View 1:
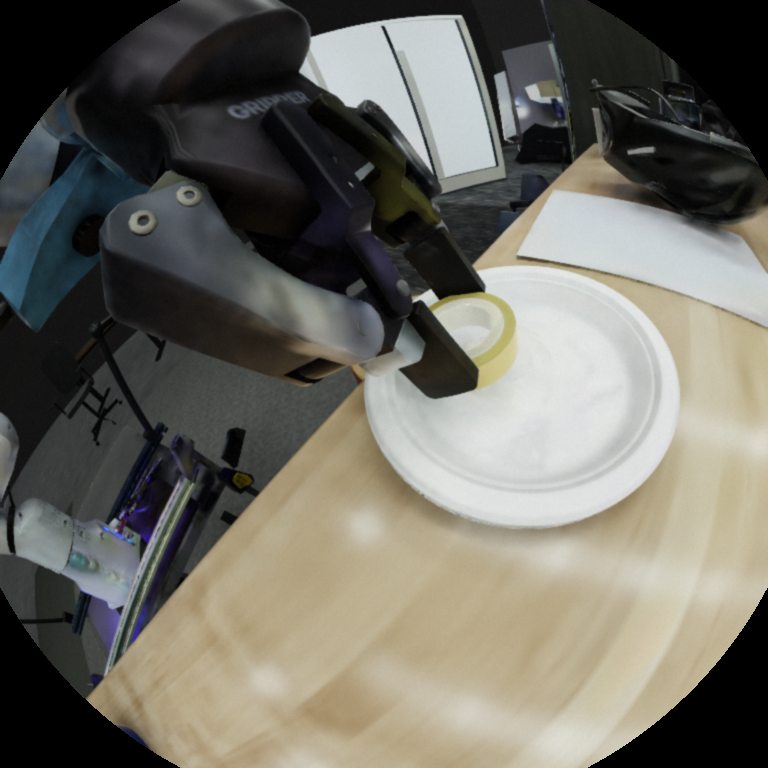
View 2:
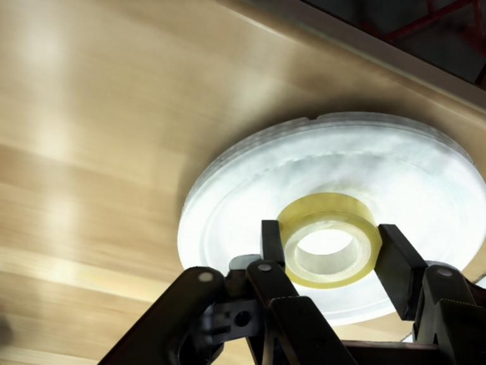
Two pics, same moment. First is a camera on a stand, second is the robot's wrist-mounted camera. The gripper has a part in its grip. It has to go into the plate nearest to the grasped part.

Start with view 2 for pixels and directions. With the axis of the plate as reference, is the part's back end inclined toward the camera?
yes

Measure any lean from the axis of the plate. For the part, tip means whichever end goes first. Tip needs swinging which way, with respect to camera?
Toward the camera.

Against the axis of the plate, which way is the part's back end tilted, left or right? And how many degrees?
left, 1°

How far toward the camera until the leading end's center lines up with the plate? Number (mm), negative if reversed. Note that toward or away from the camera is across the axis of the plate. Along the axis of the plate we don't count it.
-27

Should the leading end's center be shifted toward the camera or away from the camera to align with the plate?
away
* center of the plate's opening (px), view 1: [525, 350]
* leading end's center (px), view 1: [466, 348]
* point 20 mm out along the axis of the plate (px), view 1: [526, 315]
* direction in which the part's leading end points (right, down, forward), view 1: [0.43, 0.58, 0.70]
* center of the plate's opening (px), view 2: [328, 253]
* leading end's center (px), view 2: [323, 232]
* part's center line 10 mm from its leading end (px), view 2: [326, 248]
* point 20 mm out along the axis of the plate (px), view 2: [335, 287]
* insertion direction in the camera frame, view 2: [-0.02, -0.67, 0.74]
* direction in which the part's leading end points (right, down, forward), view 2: [0.04, -0.57, 0.82]
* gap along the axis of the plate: 8 mm
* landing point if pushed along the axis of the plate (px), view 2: [320, 219]
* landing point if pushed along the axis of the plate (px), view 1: [468, 361]
